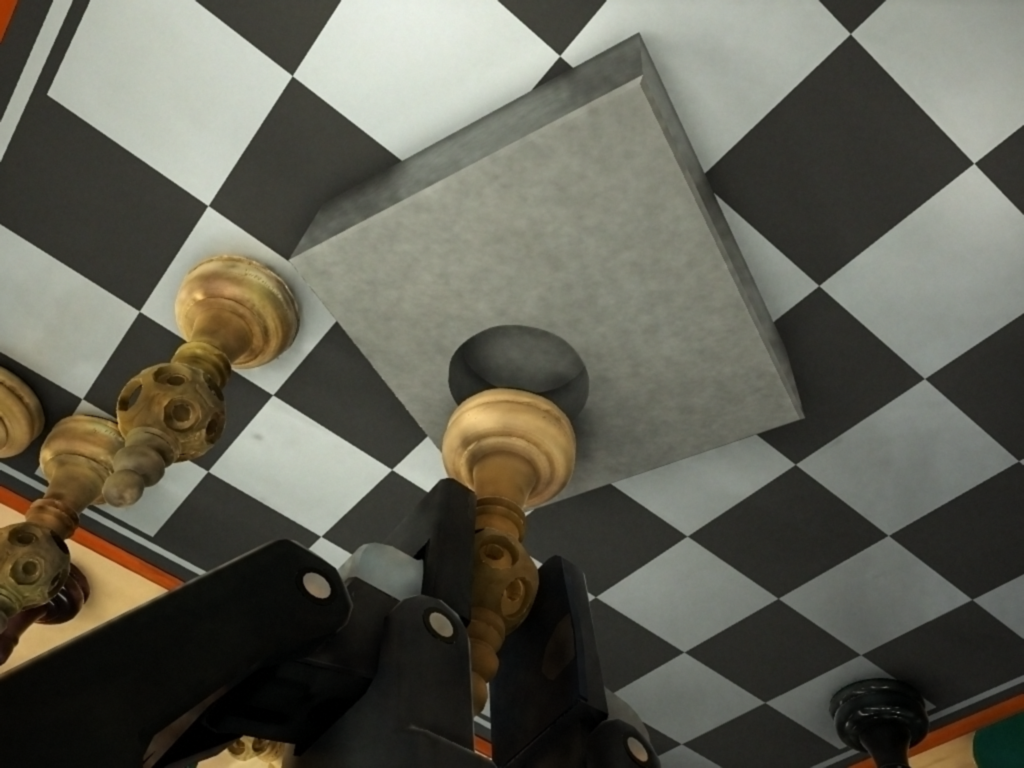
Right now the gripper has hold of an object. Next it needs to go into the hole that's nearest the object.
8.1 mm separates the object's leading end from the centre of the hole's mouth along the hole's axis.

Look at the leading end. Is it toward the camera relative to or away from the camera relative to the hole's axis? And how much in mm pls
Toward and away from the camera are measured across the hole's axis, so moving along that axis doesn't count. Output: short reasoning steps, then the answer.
Leading end at (511, 436), hole at (518, 383)
Gap along the axis ≈ 8.1 mm
Pushed straight in, it lands at (515, 413)
Its miss has a component of 29.5 px away from the camera
Scale that way ≈ 3.5 px/mm
Offset = 29.5 / 3.5 = 8.4 mm
Final answer: Away, 8.4 mm
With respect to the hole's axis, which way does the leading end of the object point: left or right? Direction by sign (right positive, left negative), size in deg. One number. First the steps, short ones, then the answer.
Leading end at (511, 436)
50 mm back along its center line: (482, 622)
If it were straight, that would be at (484, 625)
The difference has a component of 2.2 px left
At about 5.8 px/mm, that's 2.2 / 5.8 = 0.4 mm
Its rear end leans asin(0.4 / 50) = 0° that way
Final answer: 0
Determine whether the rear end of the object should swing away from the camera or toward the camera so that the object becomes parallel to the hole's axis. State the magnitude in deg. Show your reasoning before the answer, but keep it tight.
Leading end at (511, 436)
50 mm back along its center line: (482, 622)
If it were straight, that would be at (484, 625)
The difference has a component of 2.5 px toward the camera
At about 3.6 px/mm, that's 2.5 / 3.6 = 0.7 mm
Its rear end leans asin(0.7 / 50) = 1° that way, so its leading end points away from the camera
Final answer: Away, 1°
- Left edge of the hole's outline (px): (447, 373)
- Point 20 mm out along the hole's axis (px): (509, 443)
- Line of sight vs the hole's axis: 38°
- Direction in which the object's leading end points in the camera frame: [0.10, -0.59, 0.80]
